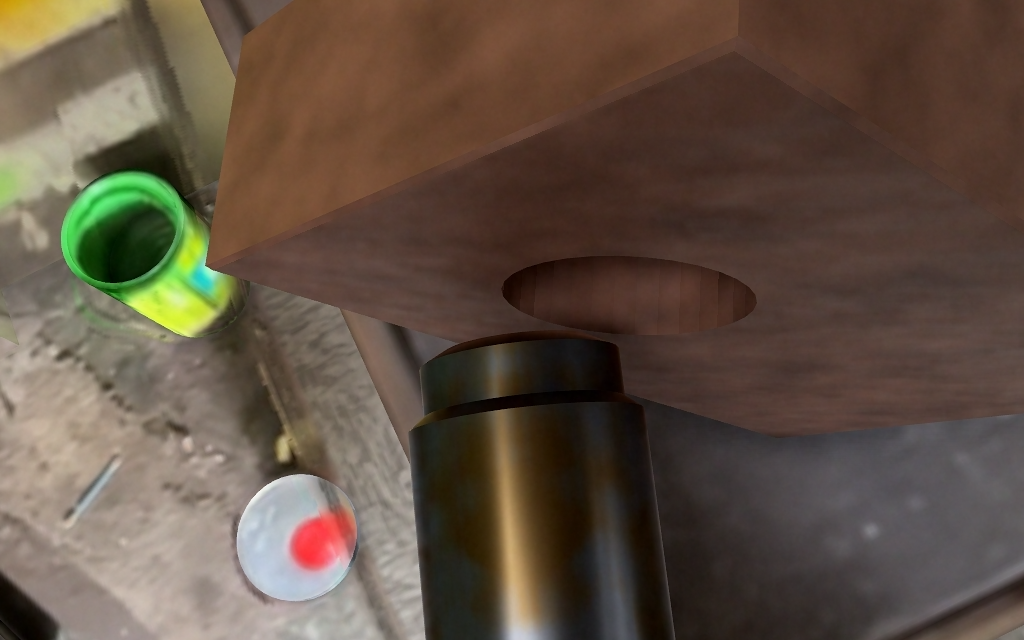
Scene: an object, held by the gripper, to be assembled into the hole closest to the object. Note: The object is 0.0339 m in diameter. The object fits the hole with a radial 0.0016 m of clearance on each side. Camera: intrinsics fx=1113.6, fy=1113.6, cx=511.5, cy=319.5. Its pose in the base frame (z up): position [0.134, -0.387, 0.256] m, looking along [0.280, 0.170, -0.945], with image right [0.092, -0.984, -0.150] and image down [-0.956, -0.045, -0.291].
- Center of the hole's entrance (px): (627, 299)
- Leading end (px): (517, 347)
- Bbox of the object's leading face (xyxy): [424, 325, 610, 366]
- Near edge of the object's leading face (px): (515, 328)
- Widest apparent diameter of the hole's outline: 255 px
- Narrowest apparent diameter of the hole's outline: 78 px
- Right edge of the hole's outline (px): (755, 307)
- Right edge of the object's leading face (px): (610, 336)
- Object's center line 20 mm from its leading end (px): (533, 485)
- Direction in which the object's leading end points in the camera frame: [-0.11, -0.97, 0.21]
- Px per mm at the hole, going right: 6.8
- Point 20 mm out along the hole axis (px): (620, 433)
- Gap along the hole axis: 8.4 mm
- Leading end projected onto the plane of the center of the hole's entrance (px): (522, 292)
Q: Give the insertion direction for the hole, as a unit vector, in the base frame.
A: [1.00, 0.01, 0.00]
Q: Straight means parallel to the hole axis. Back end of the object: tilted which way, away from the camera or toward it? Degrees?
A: Away from the camera, 5°
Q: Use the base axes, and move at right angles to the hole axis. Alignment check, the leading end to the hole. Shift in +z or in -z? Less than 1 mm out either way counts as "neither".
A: -z
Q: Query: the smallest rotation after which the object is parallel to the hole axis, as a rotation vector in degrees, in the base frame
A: [0, 6, -10]
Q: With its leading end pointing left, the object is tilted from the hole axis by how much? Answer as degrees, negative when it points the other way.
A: 11
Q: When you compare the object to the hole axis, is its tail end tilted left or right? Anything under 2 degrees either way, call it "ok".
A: Right
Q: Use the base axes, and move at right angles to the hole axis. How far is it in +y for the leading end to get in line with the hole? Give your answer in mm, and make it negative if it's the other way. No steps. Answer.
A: -15.4
